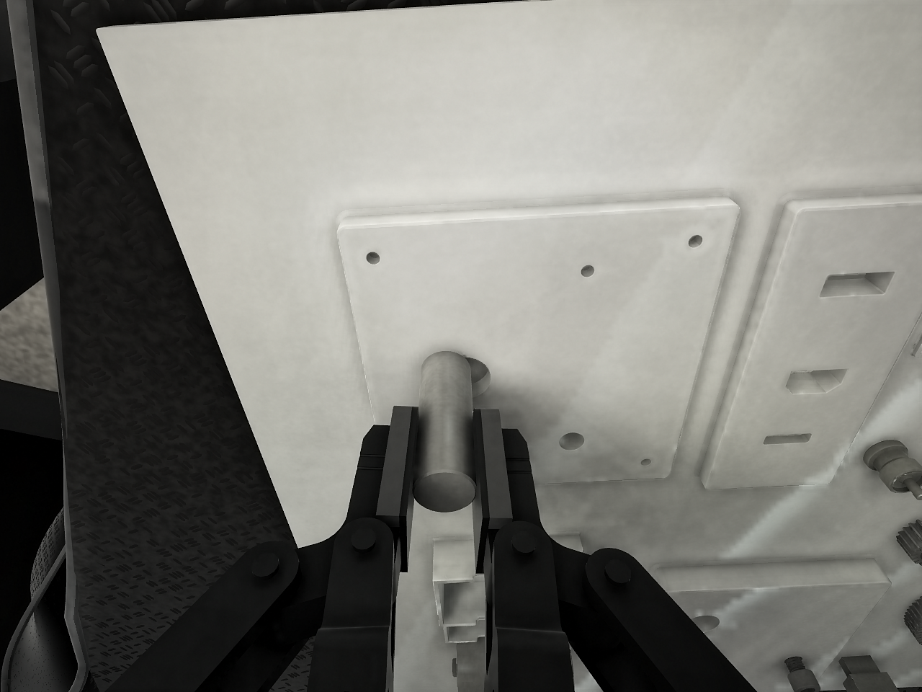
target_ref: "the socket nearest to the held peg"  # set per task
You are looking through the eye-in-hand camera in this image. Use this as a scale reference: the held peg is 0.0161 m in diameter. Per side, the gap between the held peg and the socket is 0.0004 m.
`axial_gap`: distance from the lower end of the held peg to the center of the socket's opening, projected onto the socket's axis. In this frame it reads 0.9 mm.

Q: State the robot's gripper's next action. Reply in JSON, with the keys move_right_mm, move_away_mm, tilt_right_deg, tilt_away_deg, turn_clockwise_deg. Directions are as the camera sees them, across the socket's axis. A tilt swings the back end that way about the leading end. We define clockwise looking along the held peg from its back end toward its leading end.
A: {"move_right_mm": 6.1, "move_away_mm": 4.4, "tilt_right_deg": 0, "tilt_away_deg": 0, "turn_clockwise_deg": 0}
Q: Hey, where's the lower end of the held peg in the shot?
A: [445, 370]
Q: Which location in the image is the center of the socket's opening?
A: [464, 378]
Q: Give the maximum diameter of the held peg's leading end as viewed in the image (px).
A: 50
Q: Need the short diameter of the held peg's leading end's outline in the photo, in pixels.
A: 39
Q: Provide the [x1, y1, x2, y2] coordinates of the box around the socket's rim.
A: [438, 357, 490, 398]
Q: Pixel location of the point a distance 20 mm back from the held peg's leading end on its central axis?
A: [445, 412]
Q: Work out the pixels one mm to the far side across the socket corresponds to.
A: 2.3
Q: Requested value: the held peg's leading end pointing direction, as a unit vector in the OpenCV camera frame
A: [-0.02, -0.58, 0.82]
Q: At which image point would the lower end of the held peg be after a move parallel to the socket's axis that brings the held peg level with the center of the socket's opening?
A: [445, 368]
